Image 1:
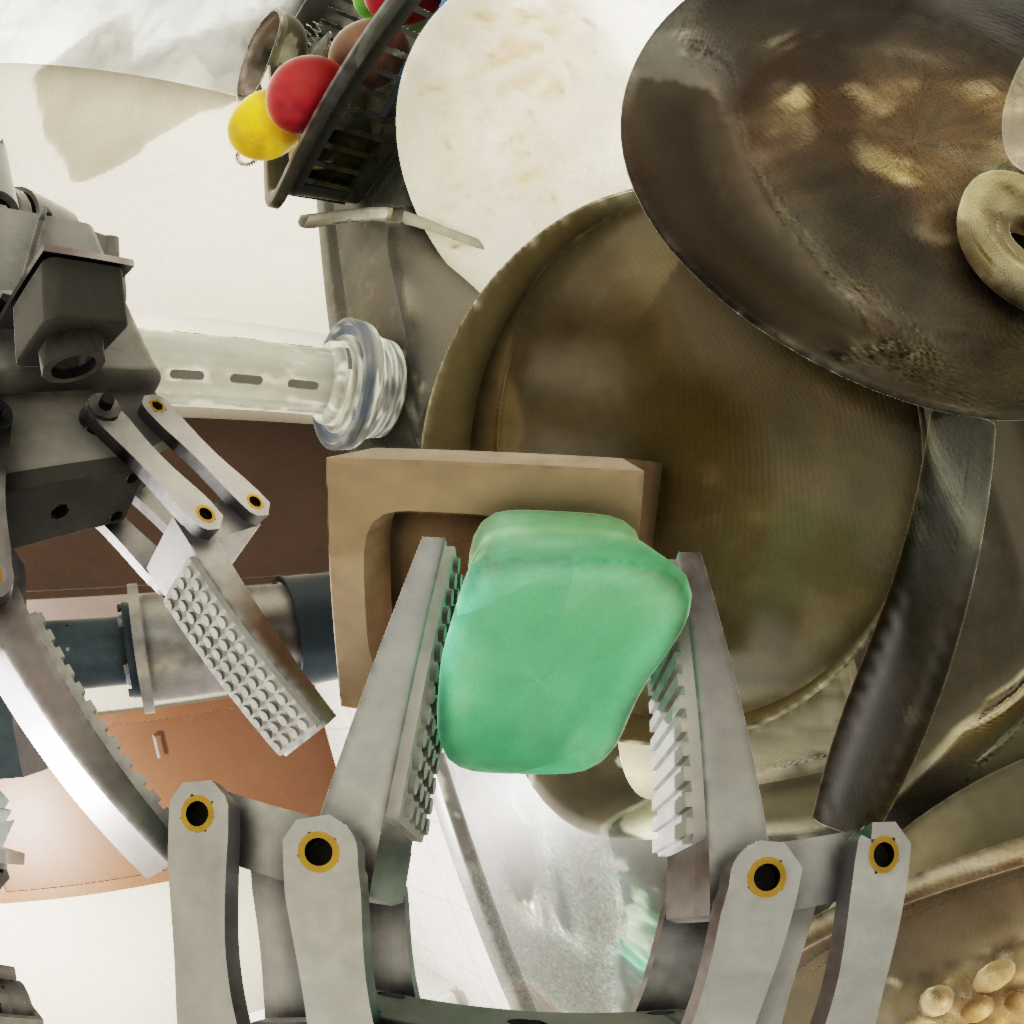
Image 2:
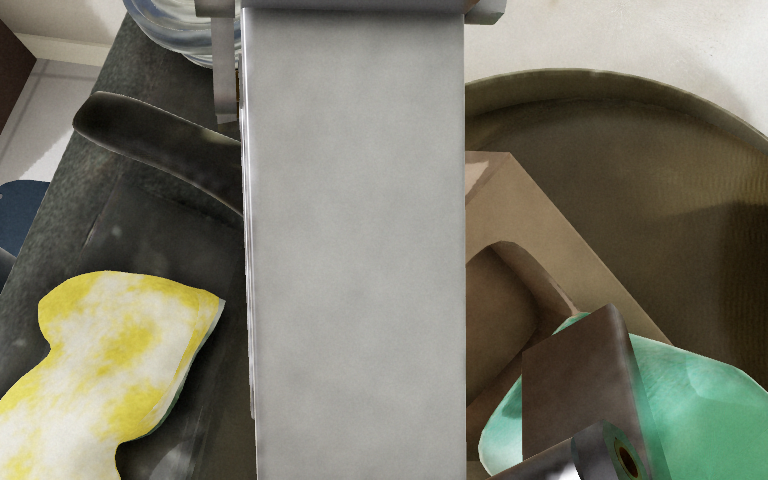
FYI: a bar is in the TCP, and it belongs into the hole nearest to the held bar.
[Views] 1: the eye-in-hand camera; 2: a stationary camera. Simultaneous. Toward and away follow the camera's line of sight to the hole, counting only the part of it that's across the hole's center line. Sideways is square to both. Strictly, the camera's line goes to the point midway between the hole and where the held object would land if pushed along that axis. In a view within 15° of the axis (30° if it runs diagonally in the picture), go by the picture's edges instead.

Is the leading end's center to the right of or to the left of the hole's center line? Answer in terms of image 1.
Right
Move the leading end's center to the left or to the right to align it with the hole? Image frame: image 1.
Left
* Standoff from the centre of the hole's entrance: 3.7 mm
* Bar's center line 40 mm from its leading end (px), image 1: (553, 674)
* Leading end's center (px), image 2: (573, 420)
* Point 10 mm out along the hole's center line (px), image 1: (433, 620)
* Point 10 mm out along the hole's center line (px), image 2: (511, 368)
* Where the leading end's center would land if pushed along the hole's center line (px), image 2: (564, 415)
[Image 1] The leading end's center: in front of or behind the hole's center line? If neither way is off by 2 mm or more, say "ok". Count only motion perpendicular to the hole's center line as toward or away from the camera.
In front
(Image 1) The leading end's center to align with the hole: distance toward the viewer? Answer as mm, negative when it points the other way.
-8.7
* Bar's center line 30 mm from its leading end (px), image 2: (667, 463)
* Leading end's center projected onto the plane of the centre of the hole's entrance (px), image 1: (551, 602)
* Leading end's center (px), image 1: (552, 608)
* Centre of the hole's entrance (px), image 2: (490, 355)
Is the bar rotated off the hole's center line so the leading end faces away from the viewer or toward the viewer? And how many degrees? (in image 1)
Away, 5°
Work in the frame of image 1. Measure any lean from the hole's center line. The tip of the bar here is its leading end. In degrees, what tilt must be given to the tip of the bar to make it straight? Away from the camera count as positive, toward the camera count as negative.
-5°
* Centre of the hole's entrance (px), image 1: (442, 605)
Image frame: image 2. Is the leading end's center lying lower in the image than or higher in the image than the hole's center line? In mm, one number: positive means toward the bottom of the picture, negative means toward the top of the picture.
2.8
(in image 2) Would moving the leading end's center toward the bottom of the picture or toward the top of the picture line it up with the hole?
Up
